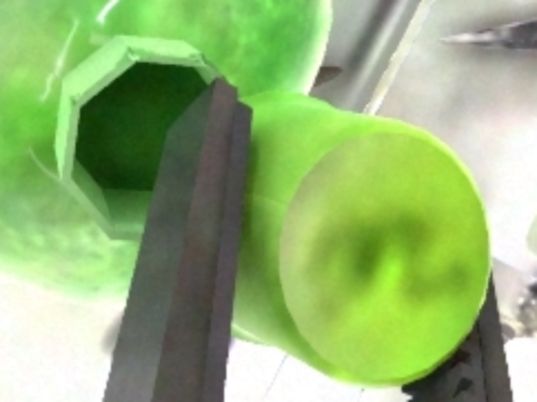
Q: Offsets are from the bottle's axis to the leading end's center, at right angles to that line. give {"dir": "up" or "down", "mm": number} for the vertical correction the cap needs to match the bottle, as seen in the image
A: {"dir": "up", "mm": 9.8}
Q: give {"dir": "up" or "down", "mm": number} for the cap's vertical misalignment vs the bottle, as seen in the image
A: {"dir": "down", "mm": 9.8}
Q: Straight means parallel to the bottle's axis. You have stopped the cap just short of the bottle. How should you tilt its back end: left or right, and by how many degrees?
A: Left, 11°
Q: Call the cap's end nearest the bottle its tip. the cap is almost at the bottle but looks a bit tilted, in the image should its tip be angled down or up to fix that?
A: its tip should be angled up.
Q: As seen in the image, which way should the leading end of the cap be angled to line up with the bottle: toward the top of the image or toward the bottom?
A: top
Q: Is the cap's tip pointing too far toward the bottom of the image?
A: Yes
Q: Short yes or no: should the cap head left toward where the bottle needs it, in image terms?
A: Yes
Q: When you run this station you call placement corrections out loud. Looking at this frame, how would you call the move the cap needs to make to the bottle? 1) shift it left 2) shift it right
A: 1
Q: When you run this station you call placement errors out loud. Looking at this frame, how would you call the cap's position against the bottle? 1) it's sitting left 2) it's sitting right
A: 2
